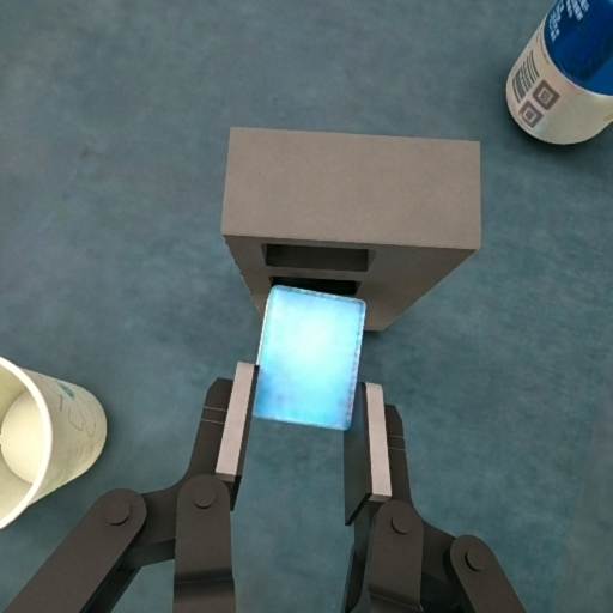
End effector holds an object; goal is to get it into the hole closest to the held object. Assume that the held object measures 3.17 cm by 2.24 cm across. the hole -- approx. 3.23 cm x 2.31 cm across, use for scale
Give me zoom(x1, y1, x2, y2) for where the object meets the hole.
zoom(170, 200, 450, 480)
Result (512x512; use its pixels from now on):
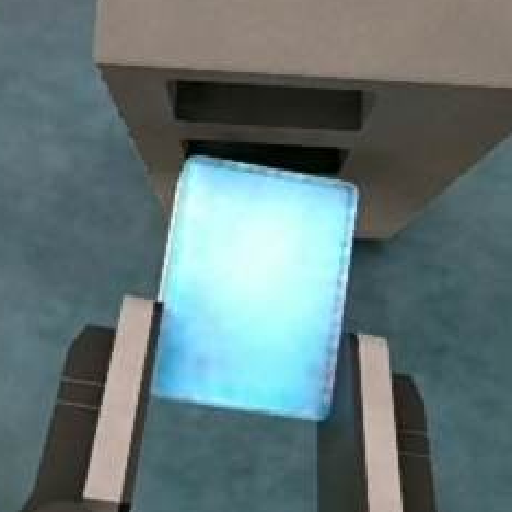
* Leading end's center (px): [265, 178]
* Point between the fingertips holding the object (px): [243, 375]
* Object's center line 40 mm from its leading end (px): [233, 392]
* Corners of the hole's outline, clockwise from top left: [179, 138], [351, 148], [337, 174], [186, 165]
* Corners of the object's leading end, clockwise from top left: [188, 151], [360, 182], [331, 202], [179, 175]
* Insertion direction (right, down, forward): [0.06, -0.98, 0.19]
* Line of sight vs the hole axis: 77°
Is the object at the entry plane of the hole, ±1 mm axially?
No
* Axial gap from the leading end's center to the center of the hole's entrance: 6.1 mm
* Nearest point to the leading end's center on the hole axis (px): [262, 187]
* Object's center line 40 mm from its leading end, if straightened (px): [253, 394]
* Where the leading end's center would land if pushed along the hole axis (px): [266, 147]
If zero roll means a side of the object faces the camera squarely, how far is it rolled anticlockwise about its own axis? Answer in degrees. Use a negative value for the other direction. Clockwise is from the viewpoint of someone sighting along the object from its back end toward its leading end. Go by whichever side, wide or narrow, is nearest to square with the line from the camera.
-8
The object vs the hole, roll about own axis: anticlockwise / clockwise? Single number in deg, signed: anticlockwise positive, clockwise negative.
-8
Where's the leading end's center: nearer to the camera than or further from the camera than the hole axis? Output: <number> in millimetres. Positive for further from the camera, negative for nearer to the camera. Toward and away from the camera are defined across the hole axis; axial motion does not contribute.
-8.3
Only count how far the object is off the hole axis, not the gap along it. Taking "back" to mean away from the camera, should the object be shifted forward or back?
back
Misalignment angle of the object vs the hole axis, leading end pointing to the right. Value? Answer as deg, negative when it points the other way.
5
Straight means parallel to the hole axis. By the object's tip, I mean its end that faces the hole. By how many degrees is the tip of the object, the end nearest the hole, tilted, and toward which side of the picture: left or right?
5° to the right
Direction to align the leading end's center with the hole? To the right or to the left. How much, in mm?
Left, 0.5 mm
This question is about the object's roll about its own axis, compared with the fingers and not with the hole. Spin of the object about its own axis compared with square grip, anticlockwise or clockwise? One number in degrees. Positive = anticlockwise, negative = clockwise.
-1
